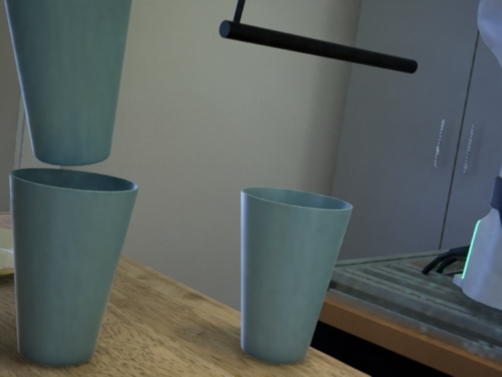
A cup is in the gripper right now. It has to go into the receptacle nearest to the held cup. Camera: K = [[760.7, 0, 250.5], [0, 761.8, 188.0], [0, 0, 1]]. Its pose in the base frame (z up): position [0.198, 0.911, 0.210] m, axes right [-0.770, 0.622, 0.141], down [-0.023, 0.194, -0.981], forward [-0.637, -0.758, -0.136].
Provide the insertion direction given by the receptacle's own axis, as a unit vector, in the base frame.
[0.00, 0.00, -1.00]
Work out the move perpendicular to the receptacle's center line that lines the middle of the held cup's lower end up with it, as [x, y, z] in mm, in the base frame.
[3.6, 15.7, 0.0]
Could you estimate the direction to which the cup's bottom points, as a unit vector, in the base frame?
[-0.18, -0.08, -0.98]
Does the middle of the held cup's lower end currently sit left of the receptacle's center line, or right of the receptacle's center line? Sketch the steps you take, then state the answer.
Bottom at (72, 156), receptacle at (75, 179)
Gap along the axis ≈ 13.5 mm
Pushed straight in, it lands at (70, 175)
Its miss has a component of 5.7 px left
Scale that way ≈ 1.46 px/mm
Offset = 5.7 / 1.46 = 3.9 mm
Final answer: Left
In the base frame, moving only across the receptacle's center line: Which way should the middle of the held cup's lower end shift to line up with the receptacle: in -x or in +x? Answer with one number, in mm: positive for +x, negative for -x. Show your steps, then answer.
Move right ≈ 3.9 mm, along [-0.89, 0.45, 0.00]
Move away from the camera ≈ -15.7 mm, along [-0.45, -0.89, 0.00]
x: 3.9 × -0.89 + -15.7 × -0.45 = 3.6 mm
Final answer: +3.6
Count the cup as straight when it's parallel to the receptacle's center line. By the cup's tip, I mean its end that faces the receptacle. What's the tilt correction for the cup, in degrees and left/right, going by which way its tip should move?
7° left
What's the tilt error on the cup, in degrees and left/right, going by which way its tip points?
7° right
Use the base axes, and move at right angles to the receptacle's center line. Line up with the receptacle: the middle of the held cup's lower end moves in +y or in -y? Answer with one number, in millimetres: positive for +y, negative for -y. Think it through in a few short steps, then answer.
Move right ≈ 3.9 mm, along [-0.89, 0.45, 0.00]
Move away from the camera ≈ -15.7 mm, along [-0.45, -0.89, 0.00]
y: 3.9 × 0.45 + -15.7 × -0.89 = 15.7 mm
Final answer: +15.7
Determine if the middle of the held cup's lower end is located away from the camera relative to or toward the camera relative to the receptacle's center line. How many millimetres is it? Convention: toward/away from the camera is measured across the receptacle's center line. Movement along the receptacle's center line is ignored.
Hard to tell from this view: somewhere between 11.0 mm away and 30.0 mm away. I'd look again from closer, or from another side.
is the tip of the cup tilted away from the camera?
yes
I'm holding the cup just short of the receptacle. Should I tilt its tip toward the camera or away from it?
Toward the camera.
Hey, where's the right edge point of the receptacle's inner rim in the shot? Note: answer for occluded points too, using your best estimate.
(136, 185)
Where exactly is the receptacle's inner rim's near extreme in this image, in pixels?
(74, 189)
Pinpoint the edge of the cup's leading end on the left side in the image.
(34, 156)
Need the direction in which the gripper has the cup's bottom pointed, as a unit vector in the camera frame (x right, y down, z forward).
[-0.05, 0.95, 0.31]
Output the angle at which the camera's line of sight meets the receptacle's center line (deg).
81°
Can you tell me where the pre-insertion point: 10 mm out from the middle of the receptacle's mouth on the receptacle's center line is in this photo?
(77, 165)
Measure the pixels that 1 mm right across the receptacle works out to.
1.5
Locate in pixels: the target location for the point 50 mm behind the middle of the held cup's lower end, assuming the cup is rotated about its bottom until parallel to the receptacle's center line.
(80, 86)
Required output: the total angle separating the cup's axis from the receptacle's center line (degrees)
11°
